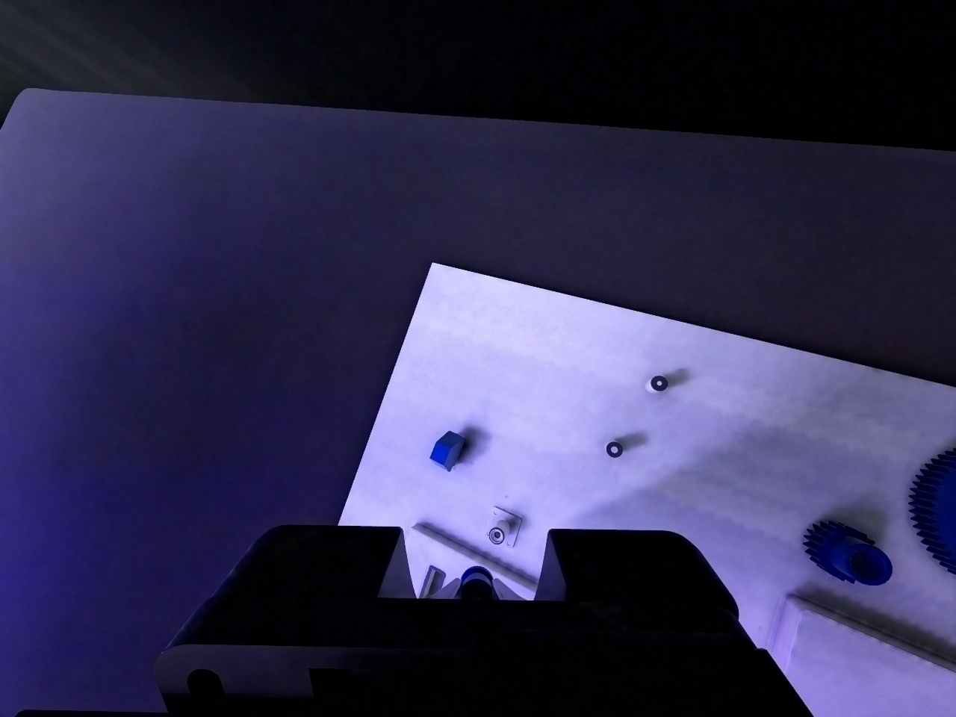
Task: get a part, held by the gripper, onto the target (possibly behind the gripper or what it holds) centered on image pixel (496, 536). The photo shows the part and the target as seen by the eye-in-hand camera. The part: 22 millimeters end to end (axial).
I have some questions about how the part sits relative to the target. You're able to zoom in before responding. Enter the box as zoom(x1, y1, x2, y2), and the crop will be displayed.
zoom(430, 490, 550, 610)
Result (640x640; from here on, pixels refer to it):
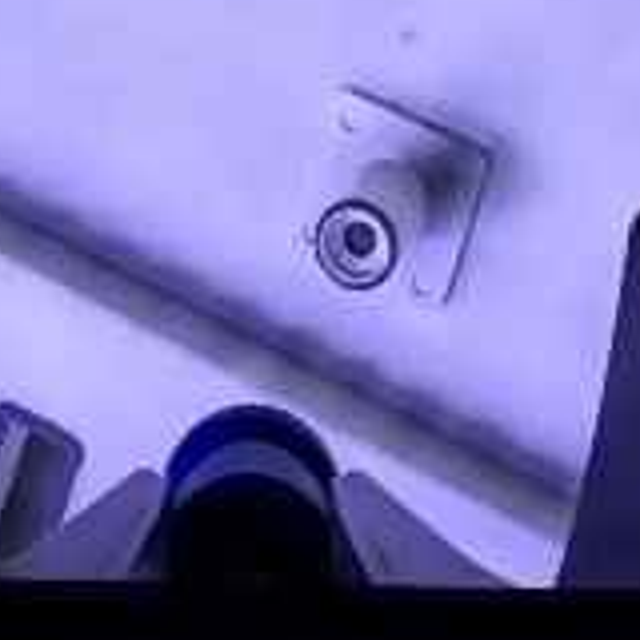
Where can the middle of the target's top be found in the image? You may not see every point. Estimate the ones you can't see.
(354, 246)
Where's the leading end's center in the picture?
(251, 503)
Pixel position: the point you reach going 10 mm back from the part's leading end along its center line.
(252, 554)
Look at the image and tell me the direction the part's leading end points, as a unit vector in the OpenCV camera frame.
[-0.01, 0.24, 0.97]
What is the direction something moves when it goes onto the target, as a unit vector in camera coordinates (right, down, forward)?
[0.28, 0.16, 0.95]
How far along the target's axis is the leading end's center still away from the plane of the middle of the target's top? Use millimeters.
37.0 mm
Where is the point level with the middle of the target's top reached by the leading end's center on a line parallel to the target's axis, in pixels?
(358, 334)
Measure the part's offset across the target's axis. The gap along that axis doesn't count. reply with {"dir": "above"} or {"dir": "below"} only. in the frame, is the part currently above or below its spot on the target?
{"dir": "below"}
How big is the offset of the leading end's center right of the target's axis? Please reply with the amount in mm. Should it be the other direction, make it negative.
0.3
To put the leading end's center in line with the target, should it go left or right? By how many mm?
Left, 0.3 mm
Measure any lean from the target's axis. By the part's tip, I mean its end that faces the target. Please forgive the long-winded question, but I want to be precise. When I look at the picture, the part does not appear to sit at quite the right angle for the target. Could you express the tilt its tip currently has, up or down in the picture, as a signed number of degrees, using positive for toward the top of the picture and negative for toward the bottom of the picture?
-4°
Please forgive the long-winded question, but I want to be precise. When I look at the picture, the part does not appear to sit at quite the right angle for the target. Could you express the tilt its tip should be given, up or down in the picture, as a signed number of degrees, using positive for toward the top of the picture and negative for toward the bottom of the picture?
+4°
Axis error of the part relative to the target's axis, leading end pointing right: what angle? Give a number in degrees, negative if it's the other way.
-16
